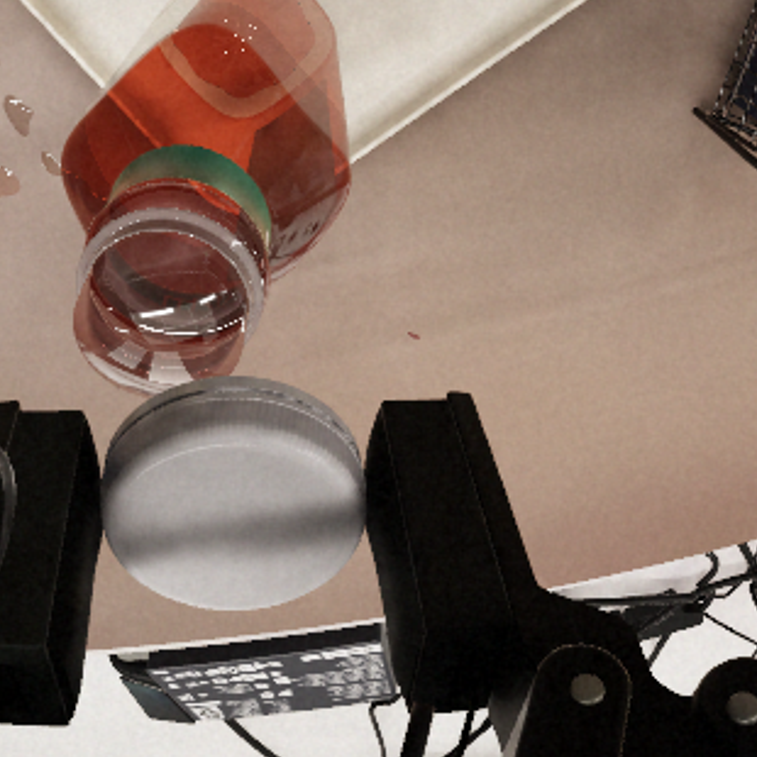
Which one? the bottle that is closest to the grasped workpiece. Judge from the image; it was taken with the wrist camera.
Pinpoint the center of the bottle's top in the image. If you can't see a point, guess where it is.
(157, 333)

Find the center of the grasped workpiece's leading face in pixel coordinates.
(233, 479)

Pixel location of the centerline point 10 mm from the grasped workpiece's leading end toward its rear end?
(234, 524)

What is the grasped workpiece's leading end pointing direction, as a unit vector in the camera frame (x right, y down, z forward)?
[-0.06, -0.50, 0.86]

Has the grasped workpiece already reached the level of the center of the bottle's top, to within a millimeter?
no

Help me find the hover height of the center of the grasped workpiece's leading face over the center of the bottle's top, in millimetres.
46 mm

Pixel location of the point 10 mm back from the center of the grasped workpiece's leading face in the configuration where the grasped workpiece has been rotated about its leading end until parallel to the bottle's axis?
(227, 525)

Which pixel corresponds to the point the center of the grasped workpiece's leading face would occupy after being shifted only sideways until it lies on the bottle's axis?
(114, 491)

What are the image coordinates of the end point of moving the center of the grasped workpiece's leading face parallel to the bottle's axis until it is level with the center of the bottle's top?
(251, 319)

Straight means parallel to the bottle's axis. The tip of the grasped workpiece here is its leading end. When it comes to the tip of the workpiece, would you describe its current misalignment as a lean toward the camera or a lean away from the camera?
Away

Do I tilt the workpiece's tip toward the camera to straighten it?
Yes.

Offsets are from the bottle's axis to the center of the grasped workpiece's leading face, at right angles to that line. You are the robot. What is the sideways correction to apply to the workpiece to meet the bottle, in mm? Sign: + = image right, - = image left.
-18 mm

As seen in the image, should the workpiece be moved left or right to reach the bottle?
Left

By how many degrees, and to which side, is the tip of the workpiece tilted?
5° to the left

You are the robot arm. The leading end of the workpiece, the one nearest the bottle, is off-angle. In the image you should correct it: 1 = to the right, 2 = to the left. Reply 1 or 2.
1

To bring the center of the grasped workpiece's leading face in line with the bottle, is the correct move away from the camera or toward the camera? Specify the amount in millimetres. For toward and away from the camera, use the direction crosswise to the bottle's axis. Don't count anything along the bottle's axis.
away, 8 mm

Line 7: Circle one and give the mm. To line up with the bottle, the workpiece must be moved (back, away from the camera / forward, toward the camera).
Back, away from the camera, 8 mm
